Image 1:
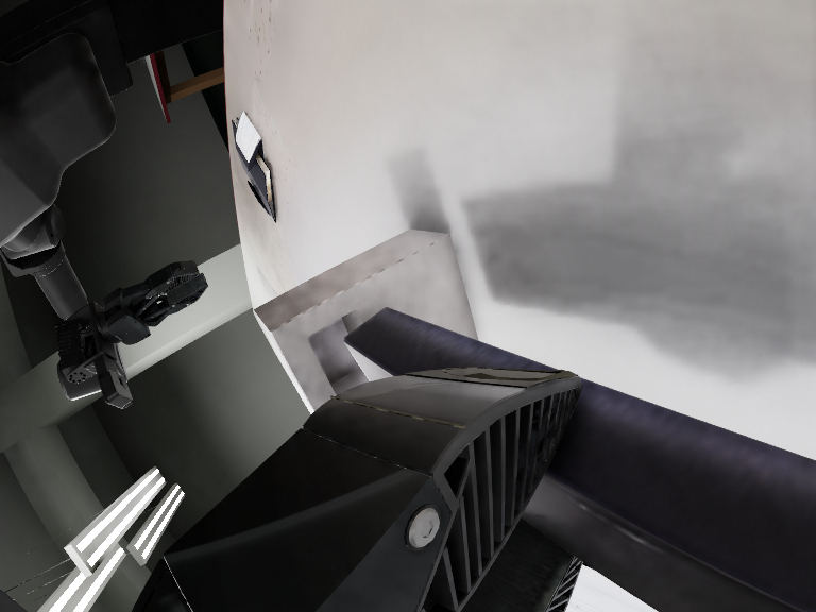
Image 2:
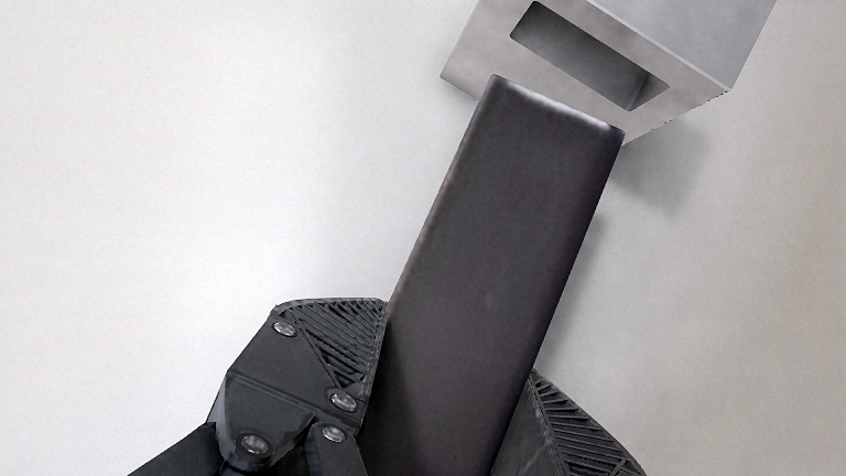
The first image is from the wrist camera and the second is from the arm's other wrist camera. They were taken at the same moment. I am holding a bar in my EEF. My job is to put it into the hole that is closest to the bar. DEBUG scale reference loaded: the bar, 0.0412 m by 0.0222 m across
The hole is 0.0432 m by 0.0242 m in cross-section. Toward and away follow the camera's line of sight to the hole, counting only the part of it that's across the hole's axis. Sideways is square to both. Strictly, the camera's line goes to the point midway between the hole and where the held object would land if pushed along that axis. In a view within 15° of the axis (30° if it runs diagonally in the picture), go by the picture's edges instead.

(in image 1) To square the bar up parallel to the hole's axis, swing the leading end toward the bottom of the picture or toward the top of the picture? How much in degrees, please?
1 deg up
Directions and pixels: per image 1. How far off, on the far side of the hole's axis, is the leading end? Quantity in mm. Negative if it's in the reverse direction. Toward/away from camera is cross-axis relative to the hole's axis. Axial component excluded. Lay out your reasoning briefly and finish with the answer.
Image 1: leading end at (388, 361), hole at (351, 364)
Image 2: leading end at (550, 114), hole at (585, 60)
Let g be the gap along the axis, d the offset away from image 1's camera, and s the offset downward in image 1
s ≈ -10.4 mm
In image 1 it looks 10.6 mm out along the axis: 0.54 g + 0.84 d + 0.05 s = 10.6
In image 2 it looks 17.9 mm out along the axis: 0.87 g + 0.12 d - 0.47 s = 17.9
Solving: g = 14.4 mm, d = 4.0 mm
Answer: 4.0
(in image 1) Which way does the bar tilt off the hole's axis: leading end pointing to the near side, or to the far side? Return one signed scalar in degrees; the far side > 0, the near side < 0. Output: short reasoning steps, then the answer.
If it were straight, the bar would be seen about 37° from end-on
It's seen about 31° from end-on
Its rear end leans 37 - 31 = 6° to the near side, so its leading end points to the far side
Answer: 6
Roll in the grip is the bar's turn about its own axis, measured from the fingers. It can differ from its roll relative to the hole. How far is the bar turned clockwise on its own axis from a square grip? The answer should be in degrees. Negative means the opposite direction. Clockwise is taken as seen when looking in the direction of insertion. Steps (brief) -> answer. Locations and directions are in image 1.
Across its leading end, its midline runs from (366, 378) to (409, 345)
Square in the fingers, that would run from (365, 376) to (409, 347)
So it's rolled about 5° counterclockwise
Answer: -5
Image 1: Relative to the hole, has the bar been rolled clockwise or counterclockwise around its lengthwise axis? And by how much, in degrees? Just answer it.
7 deg counterclockwise
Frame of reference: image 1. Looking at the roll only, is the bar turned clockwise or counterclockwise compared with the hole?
counterclockwise
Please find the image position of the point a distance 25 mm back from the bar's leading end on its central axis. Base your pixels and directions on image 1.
(419, 381)
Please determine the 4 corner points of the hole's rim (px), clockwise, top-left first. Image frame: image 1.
(306, 337), (357, 308), (390, 387), (347, 415)
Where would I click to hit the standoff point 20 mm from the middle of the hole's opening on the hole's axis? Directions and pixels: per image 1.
(372, 382)
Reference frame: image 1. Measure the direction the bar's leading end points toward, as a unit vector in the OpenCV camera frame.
[-0.48, -0.16, 0.86]
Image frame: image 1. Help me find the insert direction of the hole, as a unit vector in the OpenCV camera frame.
[-0.53, -0.22, 0.82]
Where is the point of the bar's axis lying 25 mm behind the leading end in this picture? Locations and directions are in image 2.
(518, 189)
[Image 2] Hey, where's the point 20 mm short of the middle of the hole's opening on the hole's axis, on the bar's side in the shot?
(552, 119)
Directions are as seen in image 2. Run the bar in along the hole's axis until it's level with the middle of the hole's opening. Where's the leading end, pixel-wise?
(572, 75)
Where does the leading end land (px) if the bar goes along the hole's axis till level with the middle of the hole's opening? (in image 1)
(372, 350)
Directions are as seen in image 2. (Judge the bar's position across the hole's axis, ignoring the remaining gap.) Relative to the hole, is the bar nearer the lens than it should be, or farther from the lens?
Farther
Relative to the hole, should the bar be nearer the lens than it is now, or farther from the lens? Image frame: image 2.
Nearer
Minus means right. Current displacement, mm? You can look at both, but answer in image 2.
1.3 mm
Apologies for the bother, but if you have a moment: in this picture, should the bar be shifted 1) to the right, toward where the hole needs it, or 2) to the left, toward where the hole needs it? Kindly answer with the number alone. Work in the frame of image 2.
1
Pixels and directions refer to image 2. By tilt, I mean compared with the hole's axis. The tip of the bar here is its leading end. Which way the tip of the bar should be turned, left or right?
It should be turned to the right.
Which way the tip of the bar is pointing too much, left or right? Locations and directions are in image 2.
It points too much to the left.
